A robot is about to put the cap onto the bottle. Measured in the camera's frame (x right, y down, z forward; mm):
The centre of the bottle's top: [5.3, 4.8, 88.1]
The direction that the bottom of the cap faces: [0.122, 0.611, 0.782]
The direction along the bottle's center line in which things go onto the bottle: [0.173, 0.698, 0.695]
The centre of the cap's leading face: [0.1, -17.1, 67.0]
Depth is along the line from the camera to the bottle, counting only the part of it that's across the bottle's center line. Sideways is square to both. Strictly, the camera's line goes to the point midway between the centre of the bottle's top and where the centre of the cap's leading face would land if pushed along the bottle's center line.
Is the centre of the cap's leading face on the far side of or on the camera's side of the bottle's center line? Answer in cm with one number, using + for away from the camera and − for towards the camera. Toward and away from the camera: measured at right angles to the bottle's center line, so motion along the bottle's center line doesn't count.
0.05

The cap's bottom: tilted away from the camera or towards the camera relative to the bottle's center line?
away

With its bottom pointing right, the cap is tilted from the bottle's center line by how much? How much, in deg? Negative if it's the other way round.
-2
